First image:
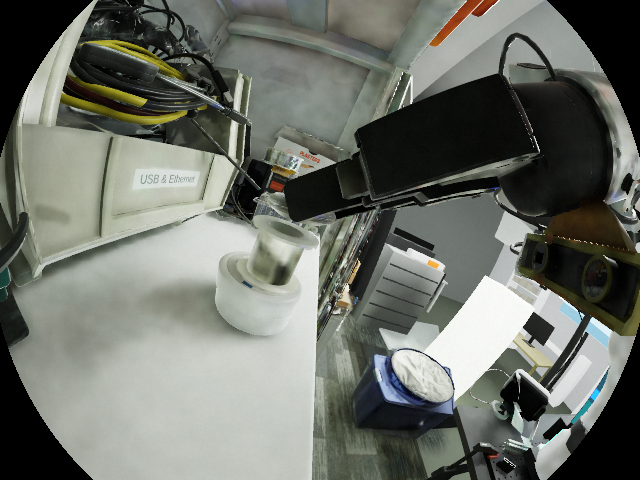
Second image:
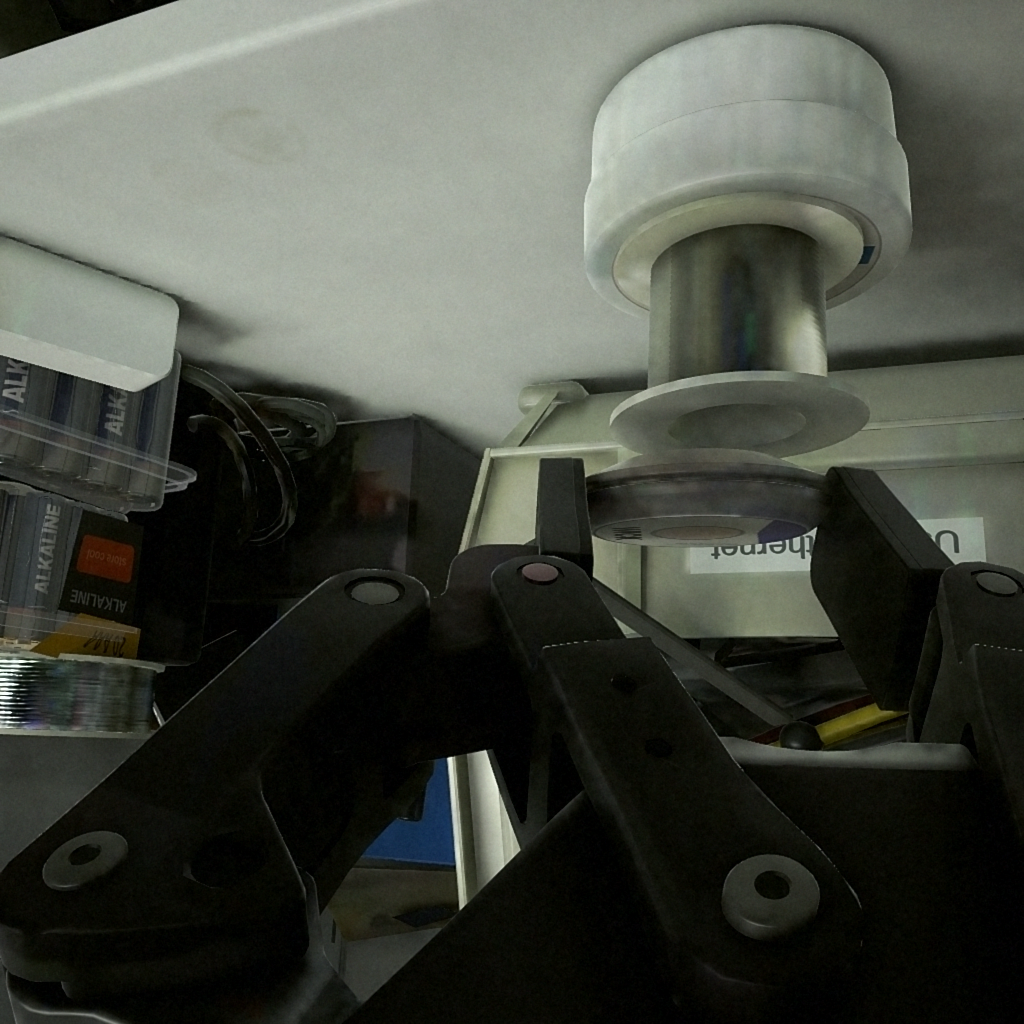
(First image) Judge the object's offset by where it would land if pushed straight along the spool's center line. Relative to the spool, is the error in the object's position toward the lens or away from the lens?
Away from the lens
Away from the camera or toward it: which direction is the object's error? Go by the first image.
Away from the camera.
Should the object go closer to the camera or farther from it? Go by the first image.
Closer
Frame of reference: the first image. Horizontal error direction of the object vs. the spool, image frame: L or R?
R
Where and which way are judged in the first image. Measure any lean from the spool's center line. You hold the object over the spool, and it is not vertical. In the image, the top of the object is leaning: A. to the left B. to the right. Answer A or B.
A
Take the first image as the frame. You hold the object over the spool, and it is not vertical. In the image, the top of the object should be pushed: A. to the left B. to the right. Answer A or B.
B
